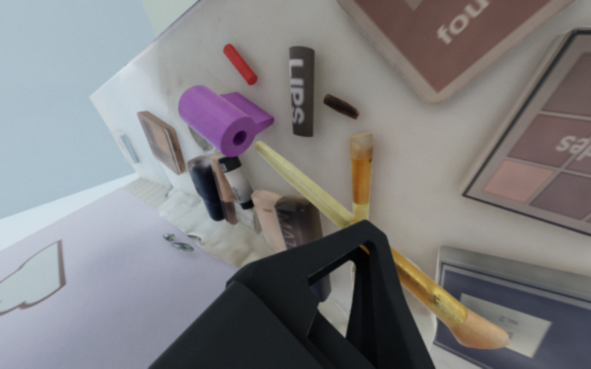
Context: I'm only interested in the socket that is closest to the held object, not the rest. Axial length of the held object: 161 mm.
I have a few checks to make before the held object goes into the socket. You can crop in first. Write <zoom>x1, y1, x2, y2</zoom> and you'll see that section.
<zoom>190, 100, 290, 200</zoom>
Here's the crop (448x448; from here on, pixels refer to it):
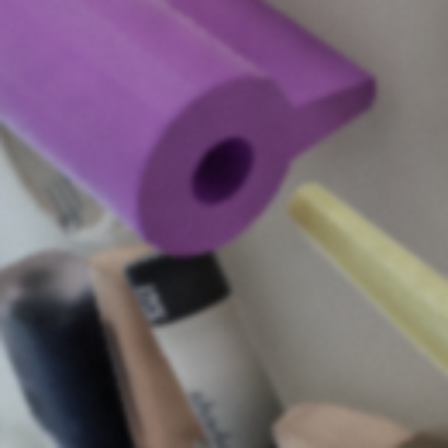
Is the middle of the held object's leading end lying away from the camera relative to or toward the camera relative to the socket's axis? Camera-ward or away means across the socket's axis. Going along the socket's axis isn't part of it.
away
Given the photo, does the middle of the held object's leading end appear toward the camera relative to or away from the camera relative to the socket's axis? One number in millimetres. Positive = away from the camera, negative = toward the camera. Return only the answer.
4
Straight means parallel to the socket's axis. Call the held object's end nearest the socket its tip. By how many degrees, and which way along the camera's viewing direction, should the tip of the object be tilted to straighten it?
3° toward the camera
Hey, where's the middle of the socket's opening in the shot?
[223, 172]
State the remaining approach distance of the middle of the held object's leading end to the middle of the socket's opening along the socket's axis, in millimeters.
11 mm
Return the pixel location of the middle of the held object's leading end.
[300, 199]
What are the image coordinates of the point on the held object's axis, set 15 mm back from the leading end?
[366, 254]
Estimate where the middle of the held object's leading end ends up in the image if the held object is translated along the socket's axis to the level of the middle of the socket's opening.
[251, 161]
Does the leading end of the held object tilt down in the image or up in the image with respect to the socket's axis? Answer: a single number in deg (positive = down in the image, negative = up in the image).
-2
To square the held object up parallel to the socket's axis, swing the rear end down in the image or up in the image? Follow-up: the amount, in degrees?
up, 2°
